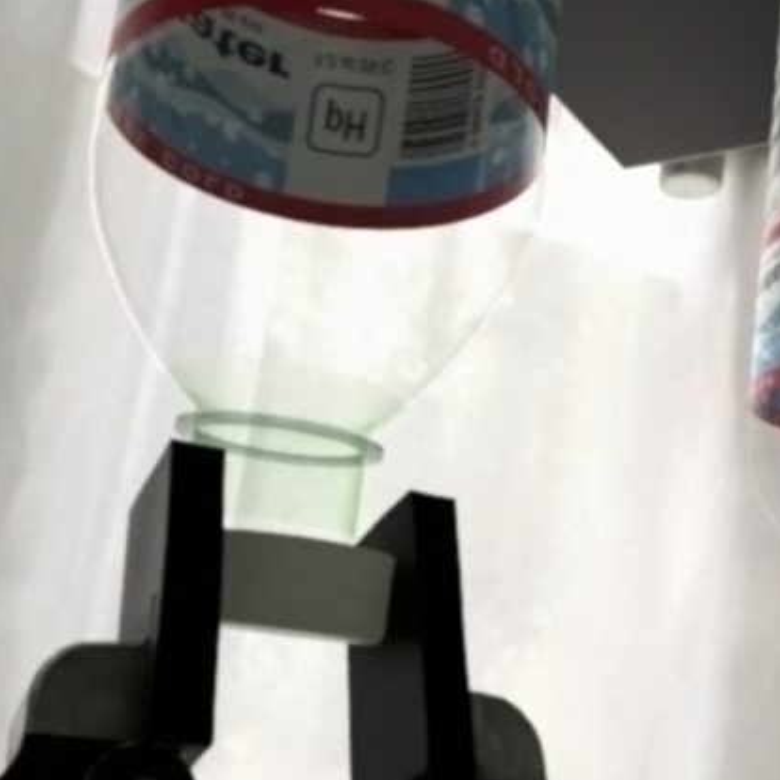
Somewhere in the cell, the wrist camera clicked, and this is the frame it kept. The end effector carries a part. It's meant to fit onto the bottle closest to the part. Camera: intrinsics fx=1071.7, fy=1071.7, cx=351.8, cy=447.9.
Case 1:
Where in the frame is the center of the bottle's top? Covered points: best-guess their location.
(278, 447)
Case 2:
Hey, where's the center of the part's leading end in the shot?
(291, 547)
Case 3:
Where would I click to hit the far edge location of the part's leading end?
(288, 557)
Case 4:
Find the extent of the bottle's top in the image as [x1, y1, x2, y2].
[172, 420, 383, 470]
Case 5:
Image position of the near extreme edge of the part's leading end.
(294, 534)
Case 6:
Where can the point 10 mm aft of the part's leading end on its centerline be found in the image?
(280, 622)
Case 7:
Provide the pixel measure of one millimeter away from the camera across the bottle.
1.4
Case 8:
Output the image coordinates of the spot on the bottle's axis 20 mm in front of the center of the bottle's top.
(255, 596)
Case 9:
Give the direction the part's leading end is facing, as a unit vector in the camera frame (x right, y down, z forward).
[0.12, -0.97, 0.21]
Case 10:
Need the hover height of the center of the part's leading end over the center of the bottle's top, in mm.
13
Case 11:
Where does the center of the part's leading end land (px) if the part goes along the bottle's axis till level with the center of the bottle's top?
(305, 452)
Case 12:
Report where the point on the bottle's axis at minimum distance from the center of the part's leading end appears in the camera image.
(263, 542)
